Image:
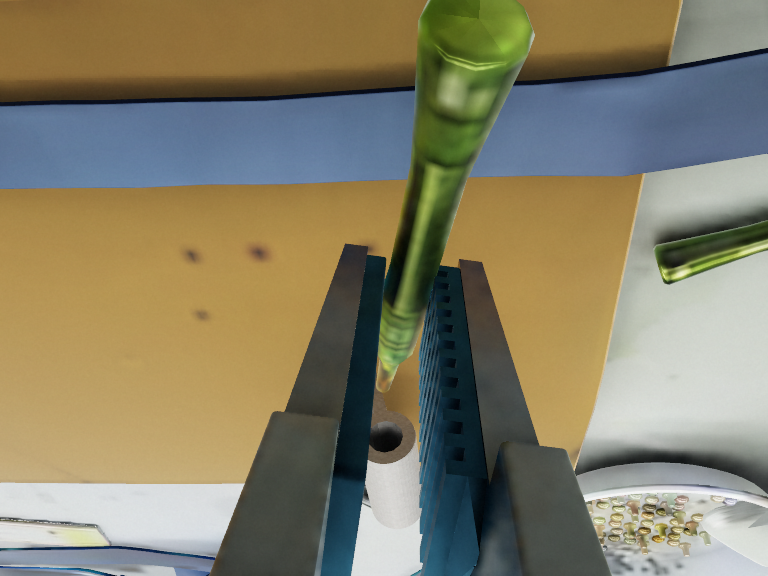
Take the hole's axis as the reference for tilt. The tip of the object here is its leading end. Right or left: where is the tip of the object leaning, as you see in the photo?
left
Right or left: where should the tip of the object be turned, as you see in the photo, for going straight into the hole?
right
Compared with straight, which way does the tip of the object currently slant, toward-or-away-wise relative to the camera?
Away from the camera
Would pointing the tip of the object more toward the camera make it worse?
No
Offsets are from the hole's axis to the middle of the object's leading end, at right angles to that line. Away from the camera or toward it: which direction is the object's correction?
Away from the camera.
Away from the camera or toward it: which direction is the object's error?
Toward the camera.
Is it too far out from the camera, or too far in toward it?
Too far in toward the camera, 5.1 mm.
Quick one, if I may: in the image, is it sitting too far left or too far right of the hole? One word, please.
right
